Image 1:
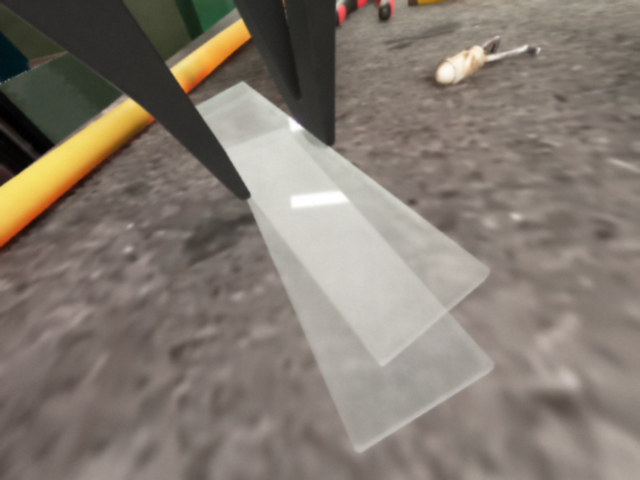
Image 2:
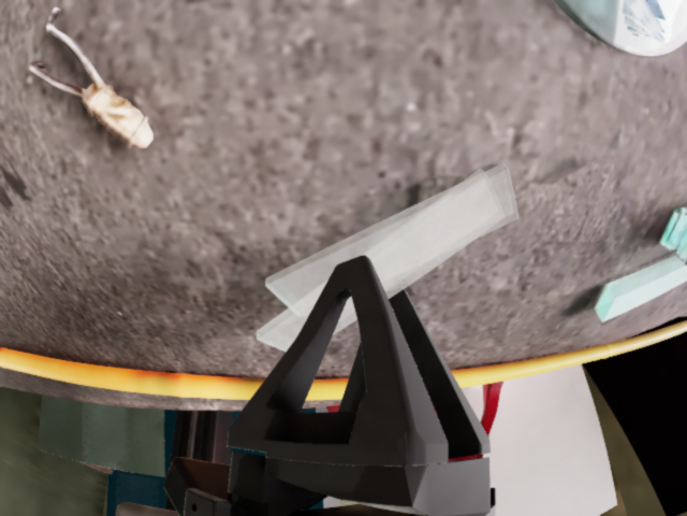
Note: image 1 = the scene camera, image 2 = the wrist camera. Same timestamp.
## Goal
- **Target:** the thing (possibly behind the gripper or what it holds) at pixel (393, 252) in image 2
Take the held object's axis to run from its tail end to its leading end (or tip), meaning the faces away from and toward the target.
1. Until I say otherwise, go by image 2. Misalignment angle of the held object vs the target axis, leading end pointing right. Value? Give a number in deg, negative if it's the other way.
-8
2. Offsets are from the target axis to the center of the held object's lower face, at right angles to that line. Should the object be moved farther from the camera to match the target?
No
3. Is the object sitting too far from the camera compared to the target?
Yes
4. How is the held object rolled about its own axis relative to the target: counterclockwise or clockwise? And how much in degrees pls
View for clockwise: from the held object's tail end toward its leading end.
9 degrees counterclockwise
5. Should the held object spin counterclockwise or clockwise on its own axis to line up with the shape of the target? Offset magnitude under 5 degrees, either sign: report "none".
Clockwise
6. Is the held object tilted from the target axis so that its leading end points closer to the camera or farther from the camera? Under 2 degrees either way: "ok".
Closer
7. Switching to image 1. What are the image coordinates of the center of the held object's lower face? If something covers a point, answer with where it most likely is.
(287, 173)
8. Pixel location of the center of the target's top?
(302, 210)
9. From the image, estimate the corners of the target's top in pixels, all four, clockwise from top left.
(224, 148), (285, 126), (500, 365), (354, 457)
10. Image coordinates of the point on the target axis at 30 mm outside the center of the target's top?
(276, 114)
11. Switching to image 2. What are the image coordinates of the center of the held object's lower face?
(375, 273)
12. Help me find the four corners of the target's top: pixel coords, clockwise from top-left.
(263, 285), (509, 167), (519, 219), (299, 318)
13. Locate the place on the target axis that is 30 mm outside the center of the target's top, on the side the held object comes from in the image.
(409, 305)
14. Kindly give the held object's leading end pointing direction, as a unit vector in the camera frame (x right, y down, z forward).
[-0.24, -0.67, 0.70]
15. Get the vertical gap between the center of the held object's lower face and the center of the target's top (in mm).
7.8
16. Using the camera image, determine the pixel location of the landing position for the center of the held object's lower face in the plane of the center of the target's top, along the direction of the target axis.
(372, 261)
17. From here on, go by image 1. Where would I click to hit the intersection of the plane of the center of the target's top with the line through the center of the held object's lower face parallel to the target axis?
(292, 192)
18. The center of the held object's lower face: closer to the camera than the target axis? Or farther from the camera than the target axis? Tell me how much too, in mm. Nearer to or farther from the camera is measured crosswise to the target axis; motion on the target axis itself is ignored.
10.2 mm farther
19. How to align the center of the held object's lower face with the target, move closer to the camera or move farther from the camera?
Closer
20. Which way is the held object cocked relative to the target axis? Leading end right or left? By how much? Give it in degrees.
4 degrees right
